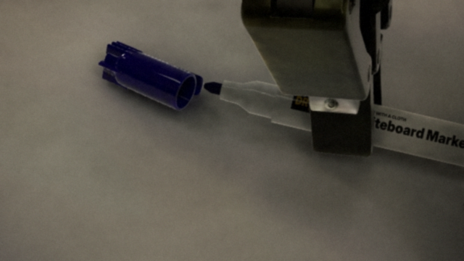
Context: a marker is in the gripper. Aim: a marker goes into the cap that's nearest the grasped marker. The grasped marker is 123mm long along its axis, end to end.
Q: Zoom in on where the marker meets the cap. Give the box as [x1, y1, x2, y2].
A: [160, 20, 300, 160]
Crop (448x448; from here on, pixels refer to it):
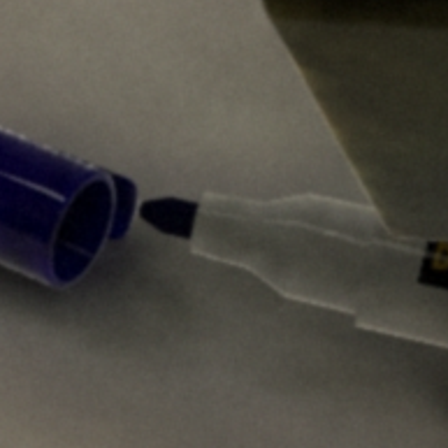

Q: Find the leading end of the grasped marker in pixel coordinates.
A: [138, 208]

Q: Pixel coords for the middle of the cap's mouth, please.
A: [82, 230]

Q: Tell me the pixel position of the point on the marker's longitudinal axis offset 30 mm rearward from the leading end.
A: [384, 265]

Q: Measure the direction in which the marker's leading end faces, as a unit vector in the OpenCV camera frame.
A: [-0.96, -0.23, 0.15]

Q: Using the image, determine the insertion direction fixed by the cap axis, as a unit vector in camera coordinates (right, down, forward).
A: [-0.86, -0.37, 0.36]

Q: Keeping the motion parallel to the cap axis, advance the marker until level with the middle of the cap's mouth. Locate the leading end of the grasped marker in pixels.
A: [79, 183]

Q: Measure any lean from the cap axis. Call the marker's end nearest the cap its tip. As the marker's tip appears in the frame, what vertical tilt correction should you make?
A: Tip tilted up

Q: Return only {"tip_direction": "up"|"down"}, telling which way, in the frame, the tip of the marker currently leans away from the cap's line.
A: {"tip_direction": "down"}

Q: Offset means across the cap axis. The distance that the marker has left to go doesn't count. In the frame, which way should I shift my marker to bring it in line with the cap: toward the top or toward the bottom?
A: bottom

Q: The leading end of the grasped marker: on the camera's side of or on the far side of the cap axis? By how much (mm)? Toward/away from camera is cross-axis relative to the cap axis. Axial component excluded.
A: camera's side, 6.1 mm

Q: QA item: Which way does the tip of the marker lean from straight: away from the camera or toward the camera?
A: The tip leans 13° toward the camera.

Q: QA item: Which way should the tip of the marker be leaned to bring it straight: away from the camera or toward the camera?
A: The tip should be leaned 13° away from the camera.
